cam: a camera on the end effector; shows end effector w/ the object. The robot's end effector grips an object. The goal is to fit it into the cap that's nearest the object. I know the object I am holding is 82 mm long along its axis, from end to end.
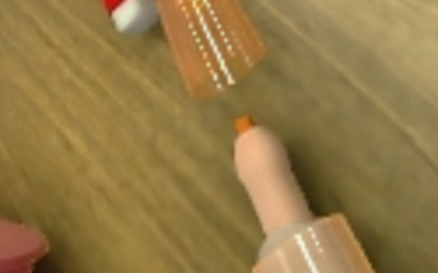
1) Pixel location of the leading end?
[241, 116]
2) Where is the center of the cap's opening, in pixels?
[228, 73]
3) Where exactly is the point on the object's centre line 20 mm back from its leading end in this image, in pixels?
[273, 188]
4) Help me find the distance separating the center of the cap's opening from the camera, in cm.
17.8 cm
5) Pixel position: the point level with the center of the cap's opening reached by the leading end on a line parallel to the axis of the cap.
[220, 73]
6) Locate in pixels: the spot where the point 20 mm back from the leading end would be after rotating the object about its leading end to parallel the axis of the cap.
[275, 187]
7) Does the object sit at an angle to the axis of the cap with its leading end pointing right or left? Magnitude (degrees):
Right, 2°
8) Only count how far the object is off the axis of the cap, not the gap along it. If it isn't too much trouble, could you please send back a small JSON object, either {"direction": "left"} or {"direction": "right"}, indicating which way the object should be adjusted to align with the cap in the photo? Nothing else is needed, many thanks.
{"direction": "right"}
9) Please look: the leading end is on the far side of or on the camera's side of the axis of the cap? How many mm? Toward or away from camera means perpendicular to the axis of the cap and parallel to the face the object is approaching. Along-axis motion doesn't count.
Unclear from this view: probably between 4.0 mm to the camera's side and 7.0 mm to the far side. A closer look or another angle would help.
